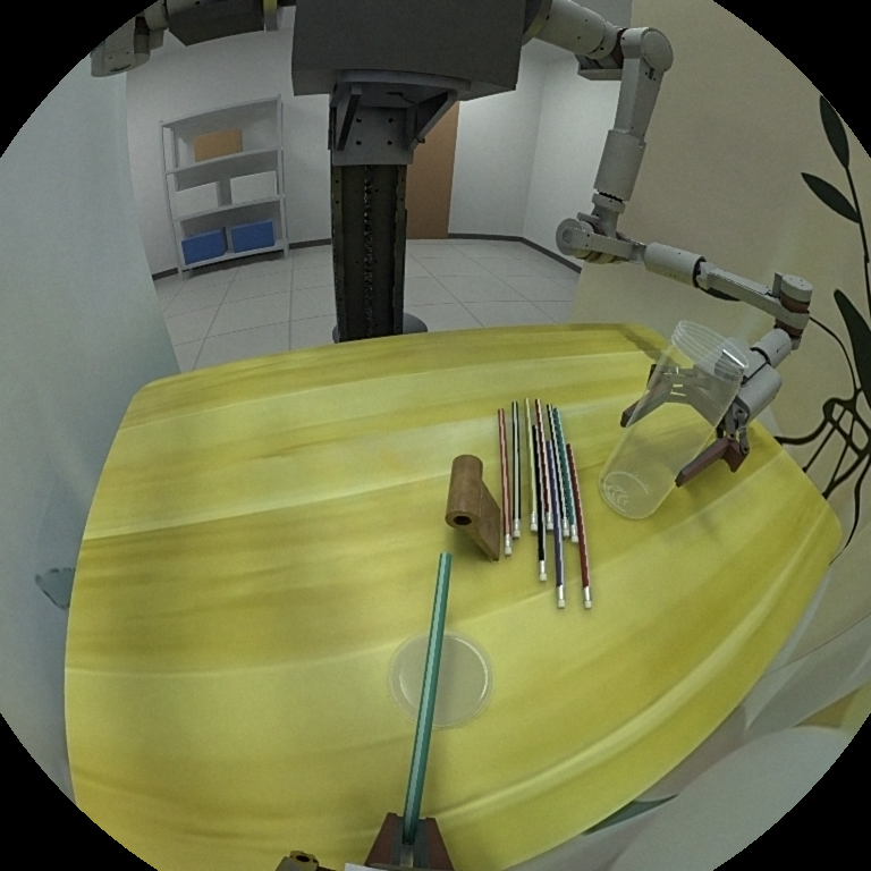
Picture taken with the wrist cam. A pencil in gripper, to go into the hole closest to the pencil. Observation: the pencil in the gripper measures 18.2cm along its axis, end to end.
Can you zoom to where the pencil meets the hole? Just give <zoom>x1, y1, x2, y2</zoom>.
<zoom>390, 480, 530, 620</zoom>
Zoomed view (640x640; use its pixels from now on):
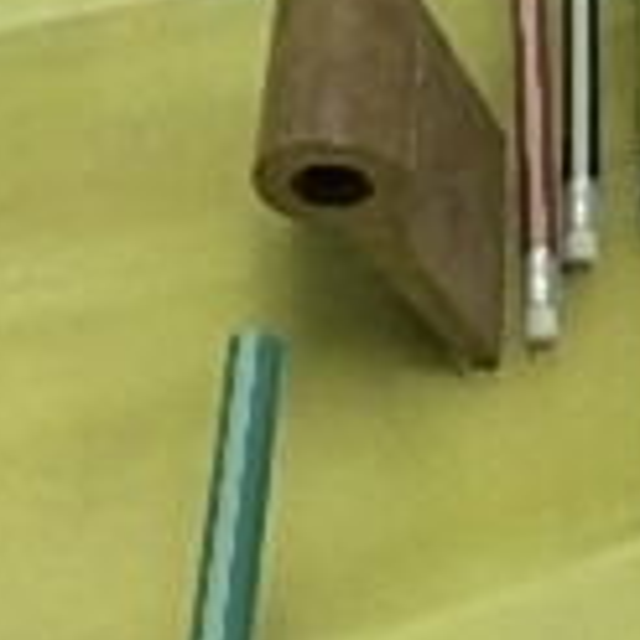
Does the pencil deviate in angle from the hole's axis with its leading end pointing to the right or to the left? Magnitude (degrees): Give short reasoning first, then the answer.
Leading end at (256, 344)
30 mm back along its center line: (232, 549)
If it were straight, that would be at (228, 553)
The difference has a component of 3.5 px to the right
At about 8.25 px/mm, that's 3.5 / 8.25 = 0.4 mm
Its back end leans asin(0.4 / 30) = 1° that way, so its leading end points to the left
So: 1° left
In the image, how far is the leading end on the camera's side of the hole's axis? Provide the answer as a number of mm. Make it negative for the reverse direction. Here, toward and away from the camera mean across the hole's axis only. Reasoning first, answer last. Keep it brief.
Leading end at (256, 344), hole at (331, 186)
Gap along the axis ≈ 31.9 mm
Pushed straight in, it lands at (281, 149)
Its miss has a component of 32.3 px nearer to the camera
Scale that way ≈ 3.79 px/mm
Offset = 32.3 / 3.79 = 8.5 mm
So: +8.5
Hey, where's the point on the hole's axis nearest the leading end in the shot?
(311, 378)
